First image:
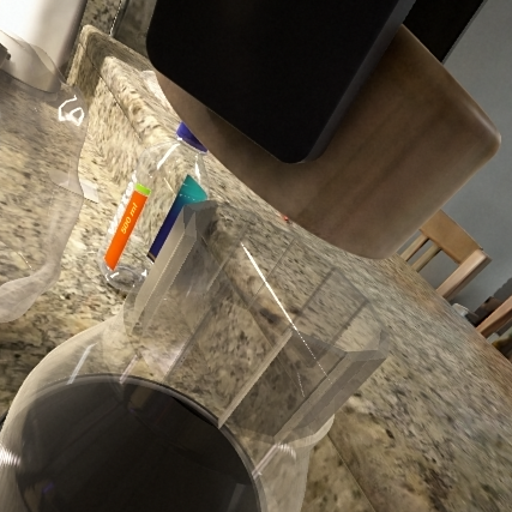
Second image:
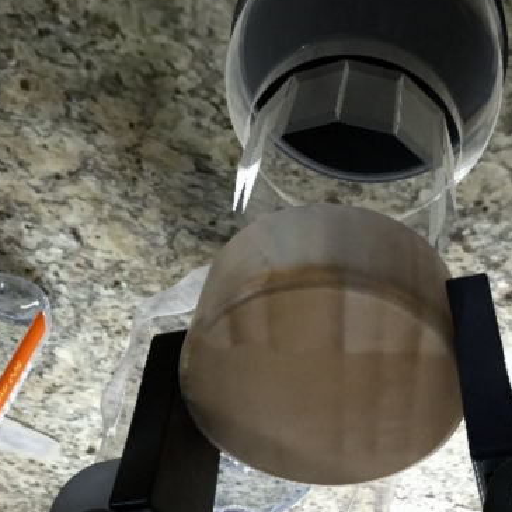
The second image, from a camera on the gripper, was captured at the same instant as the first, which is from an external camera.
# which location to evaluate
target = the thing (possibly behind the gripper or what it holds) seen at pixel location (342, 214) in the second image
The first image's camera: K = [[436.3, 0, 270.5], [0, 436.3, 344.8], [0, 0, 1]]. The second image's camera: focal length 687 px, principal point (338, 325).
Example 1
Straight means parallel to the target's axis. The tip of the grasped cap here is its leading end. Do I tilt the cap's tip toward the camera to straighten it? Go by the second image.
Yes.
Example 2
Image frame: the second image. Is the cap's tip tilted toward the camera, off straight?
No.
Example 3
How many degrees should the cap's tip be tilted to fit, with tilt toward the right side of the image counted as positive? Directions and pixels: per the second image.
2°
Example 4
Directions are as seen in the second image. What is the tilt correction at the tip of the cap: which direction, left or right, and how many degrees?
Right, 2°
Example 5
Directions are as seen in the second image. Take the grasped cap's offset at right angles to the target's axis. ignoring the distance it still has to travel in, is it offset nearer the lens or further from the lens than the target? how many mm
further from the lens, 14 mm
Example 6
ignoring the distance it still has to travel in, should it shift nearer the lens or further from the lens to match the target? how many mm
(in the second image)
nearer the lens, 14 mm
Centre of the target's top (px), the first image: (293, 273)
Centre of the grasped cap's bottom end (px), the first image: (286, 158)
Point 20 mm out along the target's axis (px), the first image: (365, 172)
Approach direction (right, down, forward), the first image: [-0.53, 0.71, 0.47]
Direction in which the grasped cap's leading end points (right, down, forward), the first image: [-0.58, 0.61, 0.54]
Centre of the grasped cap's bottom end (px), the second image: (330, 315)
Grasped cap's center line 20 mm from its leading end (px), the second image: (324, 386)
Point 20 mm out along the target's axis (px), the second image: (331, 282)
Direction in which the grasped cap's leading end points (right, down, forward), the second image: [0.04, -0.62, 0.78]
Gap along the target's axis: 14 mm
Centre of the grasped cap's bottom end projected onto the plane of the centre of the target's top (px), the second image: (337, 268)
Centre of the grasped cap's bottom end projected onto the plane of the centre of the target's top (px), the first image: (245, 225)
